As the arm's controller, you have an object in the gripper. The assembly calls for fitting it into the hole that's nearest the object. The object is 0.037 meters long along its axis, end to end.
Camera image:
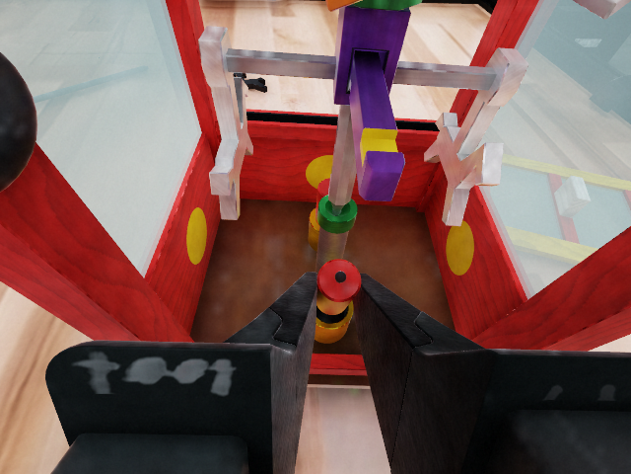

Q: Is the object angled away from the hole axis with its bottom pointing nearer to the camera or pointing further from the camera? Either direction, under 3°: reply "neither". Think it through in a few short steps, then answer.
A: If it were straight, the object would be seen about 26° from end-on
It's seen about 11° from end-on
Its back end leans 26 - 11 = 15° nearer to the camera, so its bottom points further from the camera
So: Further
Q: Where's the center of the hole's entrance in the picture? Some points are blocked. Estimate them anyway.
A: (330, 305)
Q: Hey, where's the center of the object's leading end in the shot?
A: (331, 297)
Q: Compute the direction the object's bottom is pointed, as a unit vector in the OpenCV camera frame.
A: [-0.03, 0.37, 0.93]
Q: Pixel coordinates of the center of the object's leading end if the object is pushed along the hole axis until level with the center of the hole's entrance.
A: (330, 302)
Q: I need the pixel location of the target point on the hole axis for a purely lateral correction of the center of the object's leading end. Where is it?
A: (331, 301)
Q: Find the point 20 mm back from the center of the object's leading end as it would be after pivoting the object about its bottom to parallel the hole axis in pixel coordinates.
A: (337, 273)
